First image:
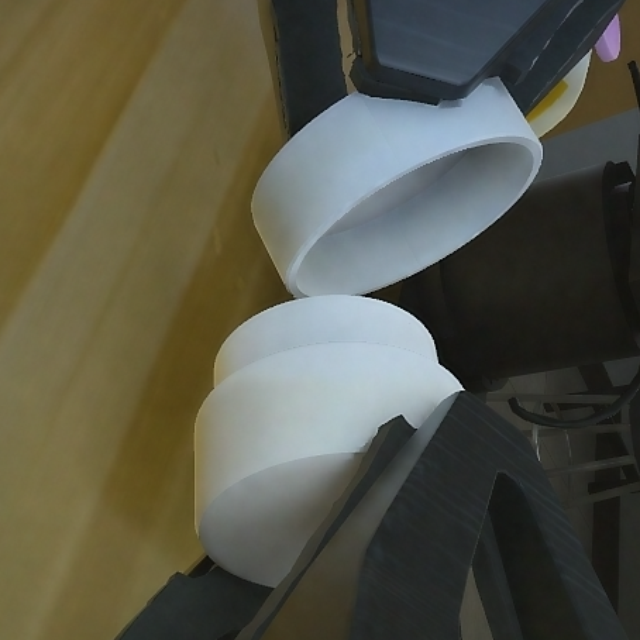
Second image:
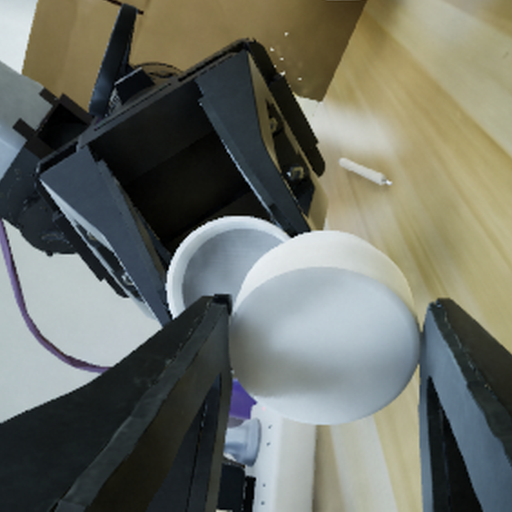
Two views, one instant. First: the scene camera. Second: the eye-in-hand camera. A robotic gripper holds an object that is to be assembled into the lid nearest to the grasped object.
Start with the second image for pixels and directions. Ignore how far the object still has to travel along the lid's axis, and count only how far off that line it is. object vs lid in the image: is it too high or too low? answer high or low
low
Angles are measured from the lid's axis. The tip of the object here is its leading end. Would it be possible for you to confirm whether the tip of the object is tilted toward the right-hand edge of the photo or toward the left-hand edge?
It is tilted toward the right-hand edge.
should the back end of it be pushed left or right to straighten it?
right
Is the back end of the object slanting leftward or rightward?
It slants leftward.
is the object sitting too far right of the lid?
yes
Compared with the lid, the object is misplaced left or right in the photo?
Right
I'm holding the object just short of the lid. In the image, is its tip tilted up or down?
Up
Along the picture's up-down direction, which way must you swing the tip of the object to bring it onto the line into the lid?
Downward
